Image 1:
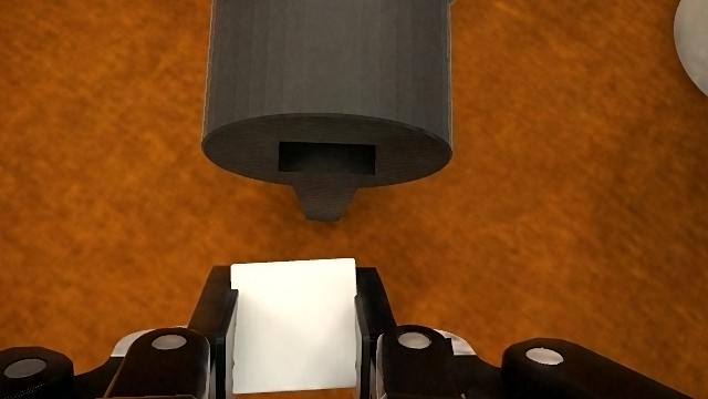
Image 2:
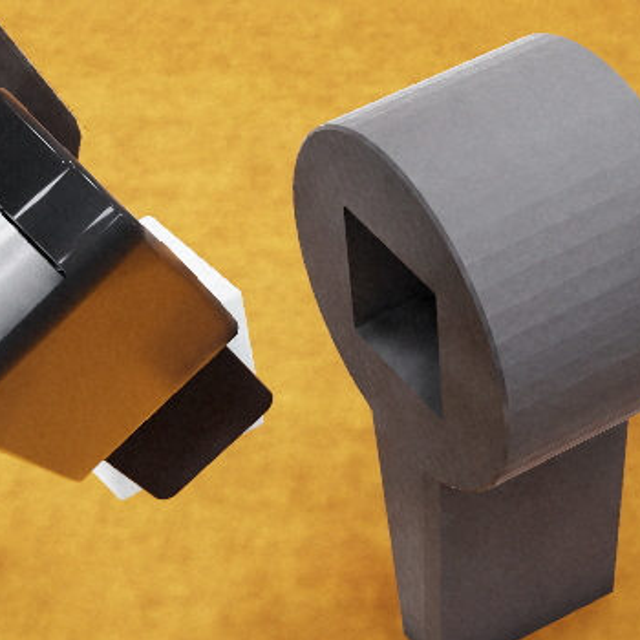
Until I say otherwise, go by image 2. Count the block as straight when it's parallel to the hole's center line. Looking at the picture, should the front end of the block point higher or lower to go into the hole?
lower
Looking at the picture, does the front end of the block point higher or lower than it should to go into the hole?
higher
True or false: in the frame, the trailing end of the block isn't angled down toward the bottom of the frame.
False
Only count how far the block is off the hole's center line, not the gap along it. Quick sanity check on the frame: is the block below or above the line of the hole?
Above
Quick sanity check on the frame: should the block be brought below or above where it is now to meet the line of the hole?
Below
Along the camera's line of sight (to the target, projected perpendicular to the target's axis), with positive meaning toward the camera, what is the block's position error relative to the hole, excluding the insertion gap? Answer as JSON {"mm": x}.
{"mm": 2.2}
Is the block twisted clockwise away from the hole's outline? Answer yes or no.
No
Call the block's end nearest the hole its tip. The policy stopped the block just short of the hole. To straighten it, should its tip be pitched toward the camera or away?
Its tip should be pitched toward the camera.
